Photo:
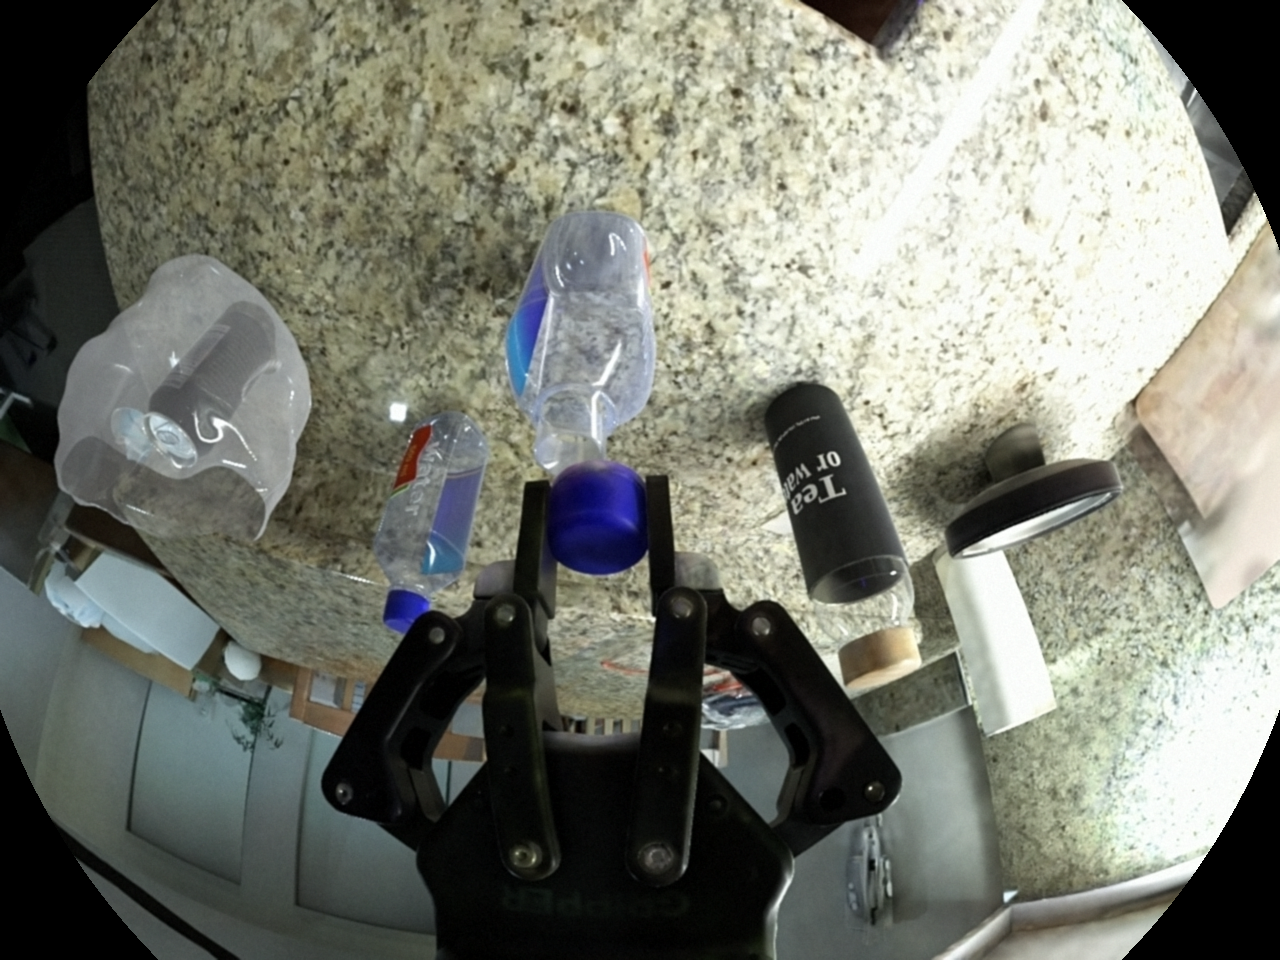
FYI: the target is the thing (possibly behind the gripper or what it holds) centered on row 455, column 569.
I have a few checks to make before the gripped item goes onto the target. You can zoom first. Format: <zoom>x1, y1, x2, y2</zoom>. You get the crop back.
<zoom>450, 350, 720, 620</zoom>
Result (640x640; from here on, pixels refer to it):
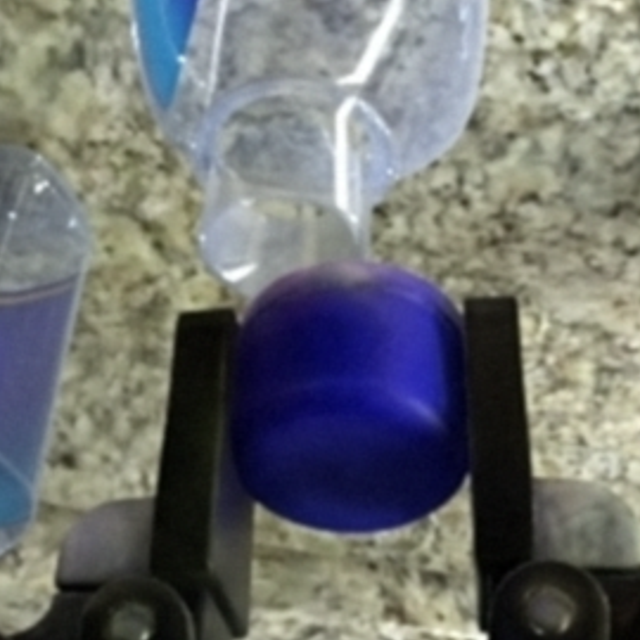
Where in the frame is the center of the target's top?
[283, 250]
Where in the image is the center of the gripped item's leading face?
[353, 345]
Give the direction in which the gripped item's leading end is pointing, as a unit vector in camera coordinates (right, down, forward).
[-0.03, -0.70, 0.71]
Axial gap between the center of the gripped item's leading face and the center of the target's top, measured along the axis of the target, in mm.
19 mm
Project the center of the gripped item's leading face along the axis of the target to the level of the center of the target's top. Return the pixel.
[357, 242]
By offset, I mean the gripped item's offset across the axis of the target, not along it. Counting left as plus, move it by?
11 mm
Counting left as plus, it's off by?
-11 mm
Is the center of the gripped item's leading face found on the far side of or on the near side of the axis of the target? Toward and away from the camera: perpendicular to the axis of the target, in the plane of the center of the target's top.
Near side
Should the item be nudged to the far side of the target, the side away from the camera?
Yes
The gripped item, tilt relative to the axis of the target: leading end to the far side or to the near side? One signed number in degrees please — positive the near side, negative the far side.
-6
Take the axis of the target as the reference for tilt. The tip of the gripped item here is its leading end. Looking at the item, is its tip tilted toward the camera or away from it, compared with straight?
away
